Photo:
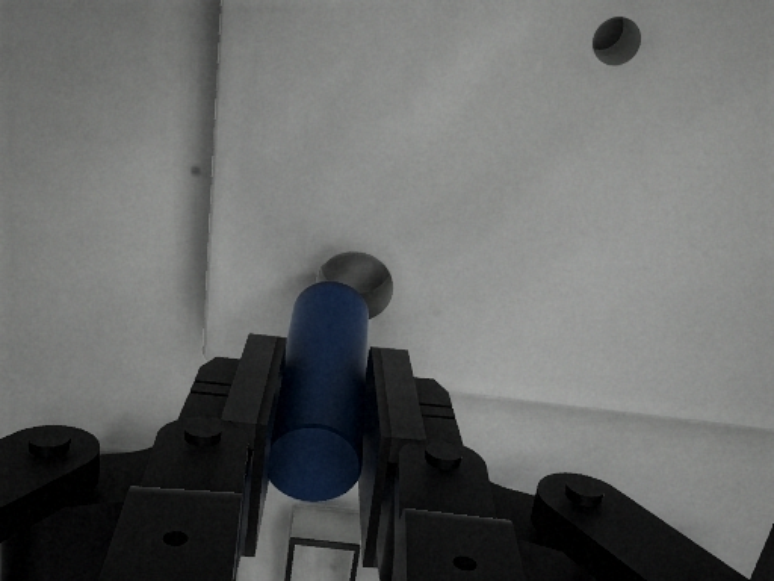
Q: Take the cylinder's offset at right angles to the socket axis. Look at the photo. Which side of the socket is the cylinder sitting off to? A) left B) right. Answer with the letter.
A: A
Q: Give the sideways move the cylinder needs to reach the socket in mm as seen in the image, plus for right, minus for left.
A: +4 mm
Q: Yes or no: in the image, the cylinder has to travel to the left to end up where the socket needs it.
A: No
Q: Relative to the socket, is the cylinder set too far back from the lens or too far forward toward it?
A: Too far back from the lens, 2 mm.
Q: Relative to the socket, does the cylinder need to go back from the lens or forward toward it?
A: Forward toward the lens, 2 mm.
